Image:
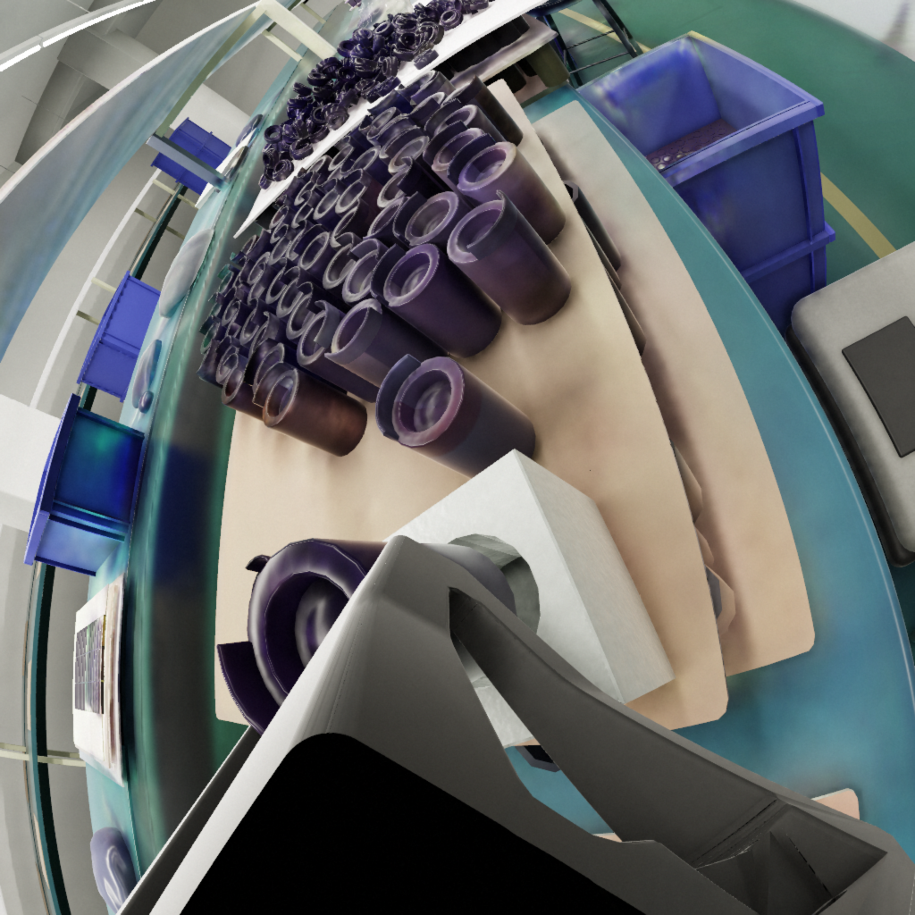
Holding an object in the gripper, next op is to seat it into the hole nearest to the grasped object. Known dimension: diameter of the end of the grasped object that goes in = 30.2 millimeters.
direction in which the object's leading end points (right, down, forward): [0.46, 0.17, 0.87]
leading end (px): (451, 613)
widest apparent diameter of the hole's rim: 155 px
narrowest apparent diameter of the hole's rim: 128 px
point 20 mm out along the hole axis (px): (407, 604)
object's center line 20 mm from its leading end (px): (399, 625)
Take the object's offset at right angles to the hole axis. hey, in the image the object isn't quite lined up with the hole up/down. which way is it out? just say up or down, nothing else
down
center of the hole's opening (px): (468, 611)
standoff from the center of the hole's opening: 4 mm
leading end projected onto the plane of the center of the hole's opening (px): (462, 614)
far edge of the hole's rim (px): (410, 605)
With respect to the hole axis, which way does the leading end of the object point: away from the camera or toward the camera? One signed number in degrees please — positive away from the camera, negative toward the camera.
10
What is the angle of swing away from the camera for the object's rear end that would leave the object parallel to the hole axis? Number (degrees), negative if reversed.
10
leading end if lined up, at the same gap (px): (458, 610)
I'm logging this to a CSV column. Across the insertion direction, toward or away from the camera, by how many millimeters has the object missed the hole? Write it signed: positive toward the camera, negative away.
-2
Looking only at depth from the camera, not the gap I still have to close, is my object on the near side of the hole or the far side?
It's on the far side.
